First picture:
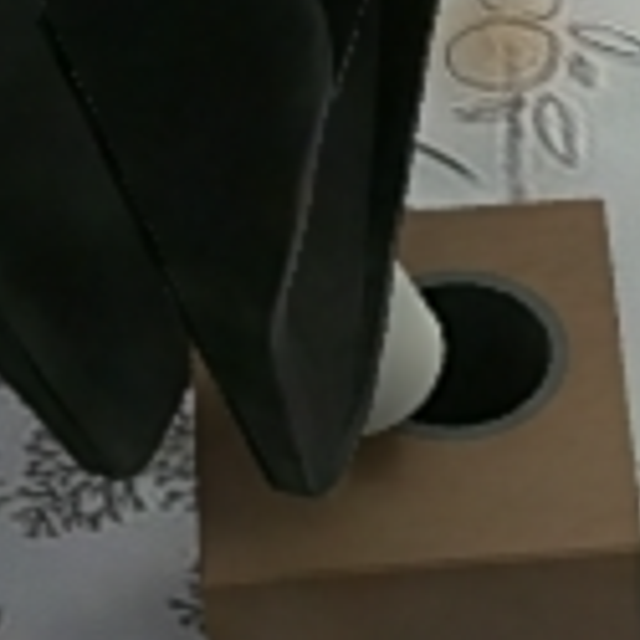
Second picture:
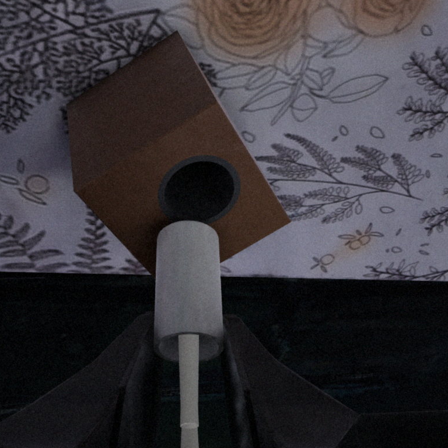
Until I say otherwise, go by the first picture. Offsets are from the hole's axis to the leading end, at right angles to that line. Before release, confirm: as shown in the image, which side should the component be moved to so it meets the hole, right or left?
Right
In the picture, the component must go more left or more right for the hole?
More right
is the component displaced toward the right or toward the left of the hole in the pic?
toward the left
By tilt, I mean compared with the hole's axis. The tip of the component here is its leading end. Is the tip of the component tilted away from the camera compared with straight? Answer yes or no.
yes
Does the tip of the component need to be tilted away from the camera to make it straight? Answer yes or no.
no
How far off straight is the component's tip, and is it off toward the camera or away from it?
8°, away from the camera
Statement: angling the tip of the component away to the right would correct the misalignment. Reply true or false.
false
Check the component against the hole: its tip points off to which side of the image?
Right
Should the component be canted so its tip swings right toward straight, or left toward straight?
Left
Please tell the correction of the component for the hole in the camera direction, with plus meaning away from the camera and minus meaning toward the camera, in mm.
+5.8 mm
